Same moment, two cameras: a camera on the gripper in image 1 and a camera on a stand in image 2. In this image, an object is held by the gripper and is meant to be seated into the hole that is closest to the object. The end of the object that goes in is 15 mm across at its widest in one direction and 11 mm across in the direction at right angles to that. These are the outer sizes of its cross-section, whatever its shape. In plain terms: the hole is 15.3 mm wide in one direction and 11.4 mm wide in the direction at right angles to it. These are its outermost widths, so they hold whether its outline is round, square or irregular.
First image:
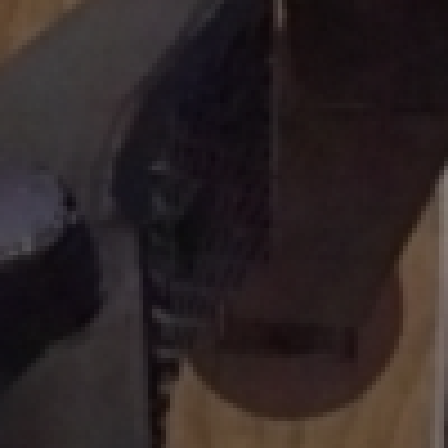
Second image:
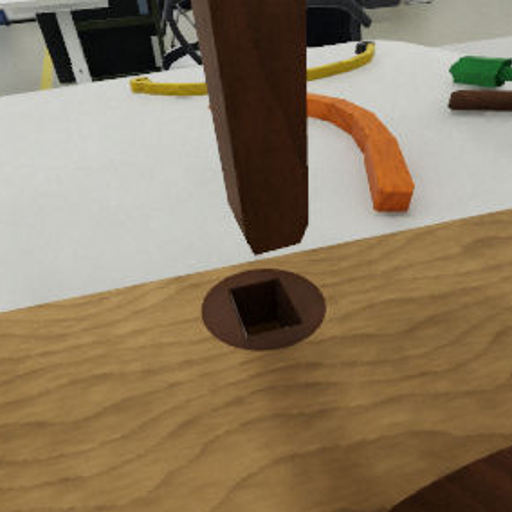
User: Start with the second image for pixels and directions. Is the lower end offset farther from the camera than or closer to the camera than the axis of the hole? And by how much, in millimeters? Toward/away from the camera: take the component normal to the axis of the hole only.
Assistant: 0.2 mm farther

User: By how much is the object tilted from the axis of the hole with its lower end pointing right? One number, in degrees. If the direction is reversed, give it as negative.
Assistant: 4

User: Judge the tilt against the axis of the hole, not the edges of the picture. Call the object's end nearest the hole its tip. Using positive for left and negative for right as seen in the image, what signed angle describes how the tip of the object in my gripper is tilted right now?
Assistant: -4°
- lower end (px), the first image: (296, 284)
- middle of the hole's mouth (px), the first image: (288, 304)
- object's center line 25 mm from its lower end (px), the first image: (322, 211)
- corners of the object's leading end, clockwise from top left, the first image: (239, 238), (359, 249), (355, 331), (233, 320)
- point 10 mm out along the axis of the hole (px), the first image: (294, 286)
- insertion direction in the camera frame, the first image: [-0.07, 0.28, 0.96]
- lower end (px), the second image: (267, 233)
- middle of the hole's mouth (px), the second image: (262, 305)
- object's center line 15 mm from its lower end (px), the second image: (258, 146)
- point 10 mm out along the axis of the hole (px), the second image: (261, 267)
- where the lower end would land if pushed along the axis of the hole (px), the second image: (269, 304)
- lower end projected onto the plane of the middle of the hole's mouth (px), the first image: (285, 316)
